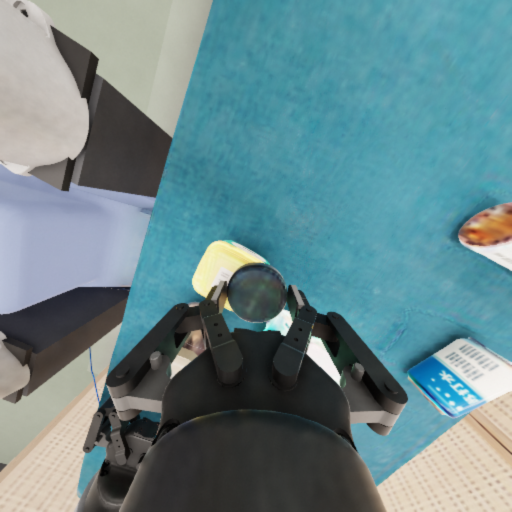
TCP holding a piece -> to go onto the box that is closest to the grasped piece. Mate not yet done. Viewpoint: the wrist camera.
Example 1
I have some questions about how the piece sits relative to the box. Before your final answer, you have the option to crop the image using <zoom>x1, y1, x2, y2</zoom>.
<zoom>120, 190, 320, 390</zoom>
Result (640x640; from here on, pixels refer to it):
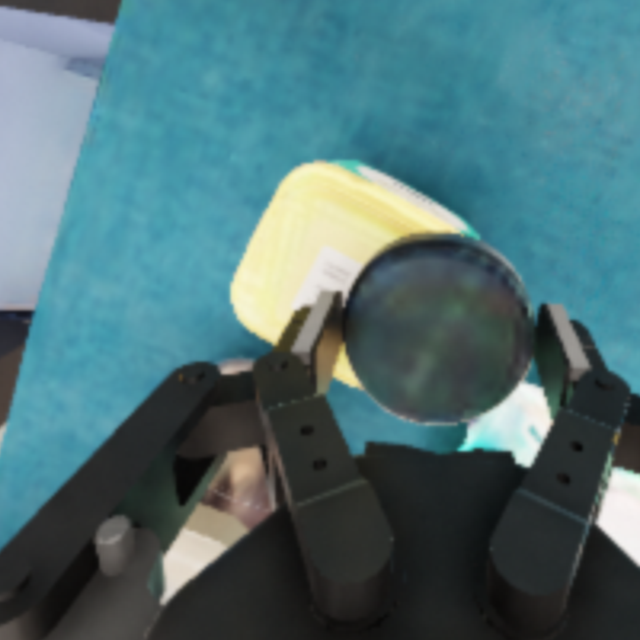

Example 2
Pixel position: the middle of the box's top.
(361, 300)

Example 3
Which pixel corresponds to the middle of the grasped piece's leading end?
(437, 321)

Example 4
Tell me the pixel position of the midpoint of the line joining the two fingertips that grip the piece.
(440, 321)

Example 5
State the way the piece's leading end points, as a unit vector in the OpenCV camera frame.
[0.02, -0.24, 0.97]

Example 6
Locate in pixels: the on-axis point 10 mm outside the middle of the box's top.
(356, 313)

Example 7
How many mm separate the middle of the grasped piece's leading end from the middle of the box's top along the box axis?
2.0 mm

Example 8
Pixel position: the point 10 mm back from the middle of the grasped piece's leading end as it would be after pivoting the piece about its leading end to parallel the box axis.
(436, 335)

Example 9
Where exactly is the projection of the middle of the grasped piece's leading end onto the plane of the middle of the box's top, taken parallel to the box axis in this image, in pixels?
(437, 318)

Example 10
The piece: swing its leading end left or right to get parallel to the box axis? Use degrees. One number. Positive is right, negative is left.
0
